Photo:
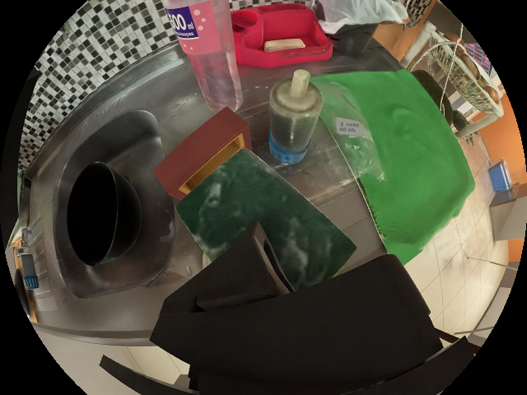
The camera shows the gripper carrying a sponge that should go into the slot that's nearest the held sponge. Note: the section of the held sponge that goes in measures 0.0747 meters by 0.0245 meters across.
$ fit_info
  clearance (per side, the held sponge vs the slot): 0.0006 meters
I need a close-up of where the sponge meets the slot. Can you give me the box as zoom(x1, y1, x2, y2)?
zoom(50, 20, 360, 330)
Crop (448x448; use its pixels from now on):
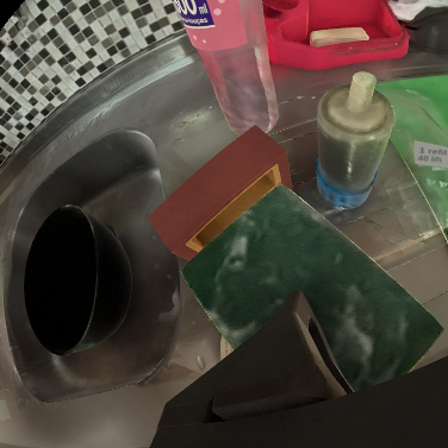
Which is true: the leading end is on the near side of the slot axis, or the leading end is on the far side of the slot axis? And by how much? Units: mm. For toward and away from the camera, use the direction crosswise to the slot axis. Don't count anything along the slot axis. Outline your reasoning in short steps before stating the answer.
Leading end at (236, 233), slot at (236, 209)
Gap along the axis ≈ 29.1 mm
Pushed straight in, it lands at (208, 201)
Its miss has a component of 24.6 px to the near side
Scale that way ≈ 0.71 px/mm
Offset = 24.6 / 0.71 = 34.6 mm
Answer: near side, 34.6 mm
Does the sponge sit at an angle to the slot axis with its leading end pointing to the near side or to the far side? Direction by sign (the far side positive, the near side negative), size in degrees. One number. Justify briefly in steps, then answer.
If it were straight, the sponge would be seen about 67° from end-on
It's seen about 54° from end-on
Its tail end leans 67 - 54 = 13° to the near side, so its leading end points to the far side
Answer: 13
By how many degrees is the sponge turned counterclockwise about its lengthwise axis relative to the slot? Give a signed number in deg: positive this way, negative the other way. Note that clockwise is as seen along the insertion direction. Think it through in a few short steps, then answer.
Across its leading end, its midline runs from (190, 276) to (284, 193)
Matched to the slot, that would run from (191, 276) to (283, 192)
So it's rolled about 2° clockwise
Answer: -2
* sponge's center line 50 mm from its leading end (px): (292, 296)
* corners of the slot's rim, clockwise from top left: (191, 240), (272, 168), (276, 184), (204, 248)
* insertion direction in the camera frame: [-0.69, -0.71, 0.15]
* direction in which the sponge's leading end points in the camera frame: [-0.67, -0.65, 0.36]
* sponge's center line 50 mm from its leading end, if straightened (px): (295, 298)
